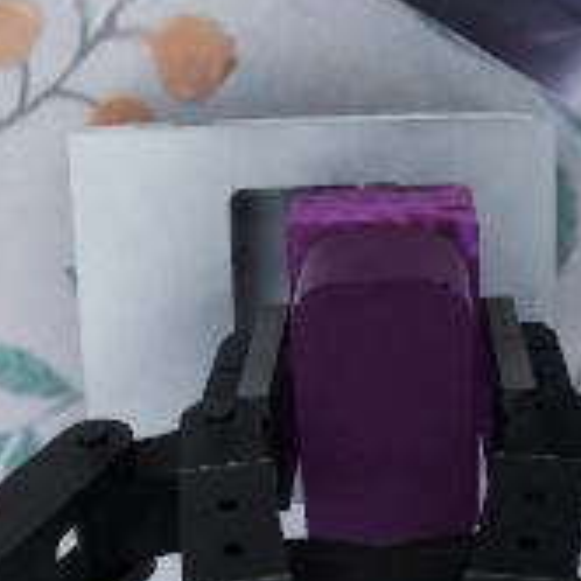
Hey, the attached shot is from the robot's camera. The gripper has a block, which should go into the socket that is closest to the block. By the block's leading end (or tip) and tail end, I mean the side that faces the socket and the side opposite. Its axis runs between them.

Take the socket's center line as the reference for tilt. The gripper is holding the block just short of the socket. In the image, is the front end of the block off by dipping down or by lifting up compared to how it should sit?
up

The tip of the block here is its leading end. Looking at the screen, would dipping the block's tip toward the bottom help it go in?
Yes

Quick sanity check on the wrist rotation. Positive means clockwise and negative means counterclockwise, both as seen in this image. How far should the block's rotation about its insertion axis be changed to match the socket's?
3°

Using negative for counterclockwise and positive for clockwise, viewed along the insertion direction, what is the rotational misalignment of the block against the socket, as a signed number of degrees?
-3°

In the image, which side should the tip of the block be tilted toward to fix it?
Left

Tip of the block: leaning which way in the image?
Right

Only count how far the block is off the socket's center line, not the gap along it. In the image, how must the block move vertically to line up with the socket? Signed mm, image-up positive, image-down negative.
-3 mm

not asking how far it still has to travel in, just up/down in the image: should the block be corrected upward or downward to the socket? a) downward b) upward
a

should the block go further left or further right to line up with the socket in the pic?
further left
